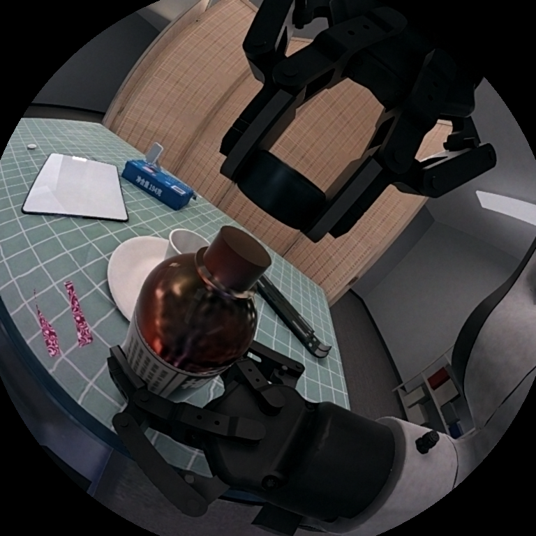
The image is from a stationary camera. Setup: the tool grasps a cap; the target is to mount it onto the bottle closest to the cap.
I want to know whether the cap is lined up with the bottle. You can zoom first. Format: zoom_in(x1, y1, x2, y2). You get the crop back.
zoom_in(170, 120, 320, 270)
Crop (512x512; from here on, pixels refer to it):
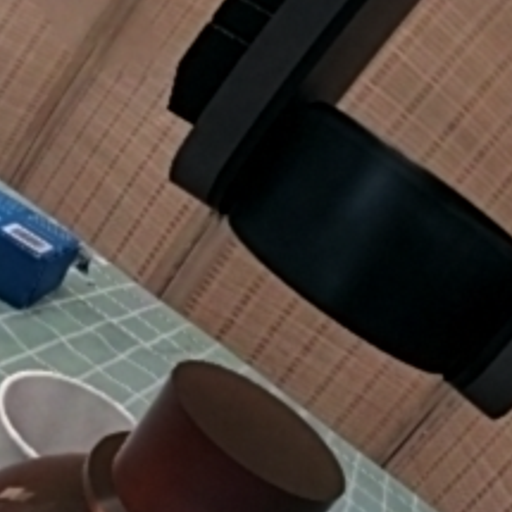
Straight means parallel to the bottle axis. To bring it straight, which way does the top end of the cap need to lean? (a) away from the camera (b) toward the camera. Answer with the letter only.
a
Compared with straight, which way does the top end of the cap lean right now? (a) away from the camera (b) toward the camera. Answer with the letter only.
b
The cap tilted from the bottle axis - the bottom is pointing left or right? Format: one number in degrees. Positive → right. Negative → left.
+2
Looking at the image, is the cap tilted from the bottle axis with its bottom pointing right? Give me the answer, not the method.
yes
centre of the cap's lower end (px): (340, 289)
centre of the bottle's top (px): (262, 425)
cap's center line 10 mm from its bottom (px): (393, 219)
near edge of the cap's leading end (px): (319, 312)
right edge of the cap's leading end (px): (447, 369)
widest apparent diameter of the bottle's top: 212 px
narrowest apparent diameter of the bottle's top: 77 px
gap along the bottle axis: 18.1 mm
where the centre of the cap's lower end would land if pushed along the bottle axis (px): (249, 407)
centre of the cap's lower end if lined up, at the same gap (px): (357, 305)
